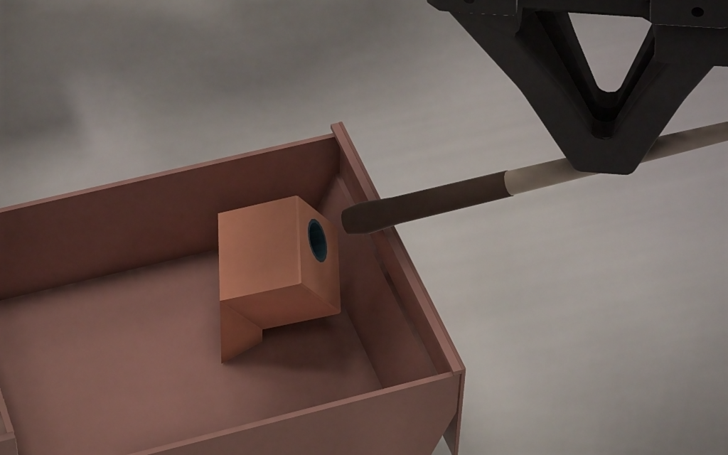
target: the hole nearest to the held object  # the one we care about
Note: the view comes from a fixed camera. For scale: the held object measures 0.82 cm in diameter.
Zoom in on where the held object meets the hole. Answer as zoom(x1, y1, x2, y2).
zoom(260, 140, 450, 330)
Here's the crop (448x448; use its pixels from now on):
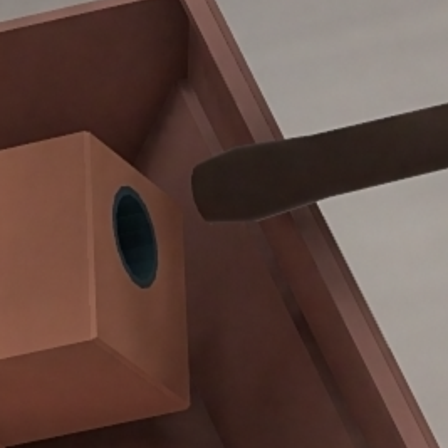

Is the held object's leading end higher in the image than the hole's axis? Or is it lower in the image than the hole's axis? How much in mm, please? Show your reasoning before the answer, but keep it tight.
Leading end at (206, 193), hole at (135, 237)
Gap along the axis ≈ 9.5 mm
Pushed straight in, it lands at (127, 211)
Its miss has a component of 27.1 px up in the image
Scale that way ≈ 9.24 px/mm
Offset = 27.1 / 9.24 = 2.9 mm
=> Higher, 2.9 mm

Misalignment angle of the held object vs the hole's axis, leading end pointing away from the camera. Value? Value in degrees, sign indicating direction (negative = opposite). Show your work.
If it were straight, the held object would be seen about 68° from end-on
It's seen about 64° from end-on
Its back end leans 68 - 64 = 4° toward the camera, so its leading end points away from the camera
=> 4

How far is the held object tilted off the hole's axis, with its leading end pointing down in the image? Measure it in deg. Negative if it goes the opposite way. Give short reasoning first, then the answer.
Leading end at (206, 193)
20 mm back along its center line: (371, 154)
If it were straight, that would be at (377, 155)
The difference has a component of 2.7 px up in the image
At about 9.42 px/mm, that's 2.7 / 9.42 = 0.3 mm
Its back end leans asin(0.3 / 20) = 1° that way, so its leading end points down in the image
=> 1

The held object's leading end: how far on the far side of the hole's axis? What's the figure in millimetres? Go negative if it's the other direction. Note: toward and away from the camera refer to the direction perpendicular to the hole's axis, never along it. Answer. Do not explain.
-0.7
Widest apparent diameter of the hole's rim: 87 px
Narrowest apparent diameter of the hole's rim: 33 px
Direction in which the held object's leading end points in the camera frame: [-0.88, 0.21, 0.43]
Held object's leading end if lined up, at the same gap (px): (214, 219)
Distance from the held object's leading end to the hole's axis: 3.0 mm
